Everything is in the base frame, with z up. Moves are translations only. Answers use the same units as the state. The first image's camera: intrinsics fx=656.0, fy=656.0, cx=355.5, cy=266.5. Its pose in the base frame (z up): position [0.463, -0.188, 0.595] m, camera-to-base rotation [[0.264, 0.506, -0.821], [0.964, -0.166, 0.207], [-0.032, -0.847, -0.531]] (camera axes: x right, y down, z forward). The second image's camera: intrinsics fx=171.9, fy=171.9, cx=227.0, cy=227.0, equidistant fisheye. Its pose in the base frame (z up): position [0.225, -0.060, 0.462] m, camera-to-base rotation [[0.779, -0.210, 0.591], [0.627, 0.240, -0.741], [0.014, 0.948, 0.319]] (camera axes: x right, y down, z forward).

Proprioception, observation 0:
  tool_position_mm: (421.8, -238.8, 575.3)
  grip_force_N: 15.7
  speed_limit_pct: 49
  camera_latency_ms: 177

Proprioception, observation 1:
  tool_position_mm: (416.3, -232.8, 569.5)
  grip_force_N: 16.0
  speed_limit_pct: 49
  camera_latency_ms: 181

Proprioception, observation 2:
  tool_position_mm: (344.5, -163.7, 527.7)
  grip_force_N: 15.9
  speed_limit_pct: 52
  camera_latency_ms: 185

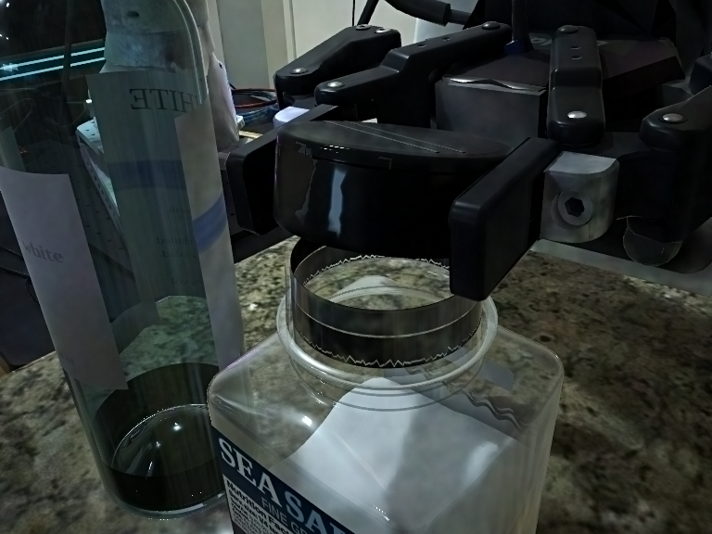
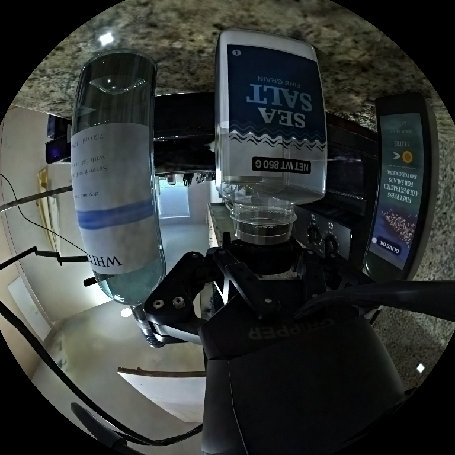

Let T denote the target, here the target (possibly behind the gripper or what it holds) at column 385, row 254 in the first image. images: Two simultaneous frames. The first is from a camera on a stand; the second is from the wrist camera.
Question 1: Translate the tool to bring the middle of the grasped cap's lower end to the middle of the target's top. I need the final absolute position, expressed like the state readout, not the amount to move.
(346.6, -165.0, 520.6)
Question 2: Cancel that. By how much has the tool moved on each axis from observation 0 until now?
(-77.3, 75.1, -47.6)
